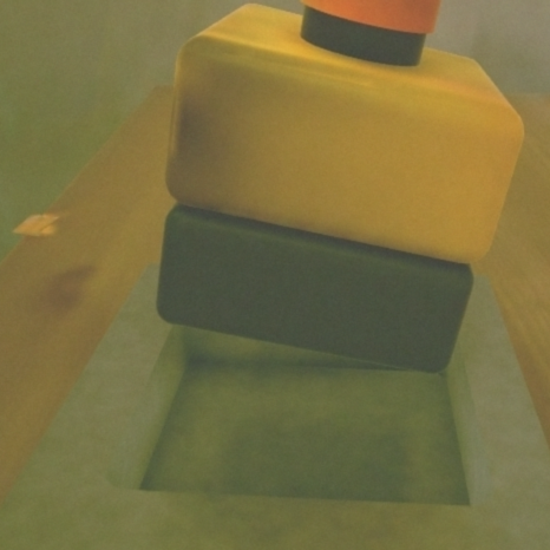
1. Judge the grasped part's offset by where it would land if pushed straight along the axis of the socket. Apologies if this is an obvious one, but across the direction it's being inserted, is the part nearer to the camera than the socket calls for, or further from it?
further
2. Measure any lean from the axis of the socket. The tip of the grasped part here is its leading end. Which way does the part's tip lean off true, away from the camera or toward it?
Toward
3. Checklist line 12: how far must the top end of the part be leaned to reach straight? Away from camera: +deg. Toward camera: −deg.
-2°
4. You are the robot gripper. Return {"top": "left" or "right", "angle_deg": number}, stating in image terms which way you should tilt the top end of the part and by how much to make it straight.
{"top": "left", "angle_deg": 9}
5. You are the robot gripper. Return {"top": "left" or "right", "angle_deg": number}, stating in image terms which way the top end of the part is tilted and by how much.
{"top": "right", "angle_deg": 9}
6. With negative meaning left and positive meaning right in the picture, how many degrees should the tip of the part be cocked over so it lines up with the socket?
9°
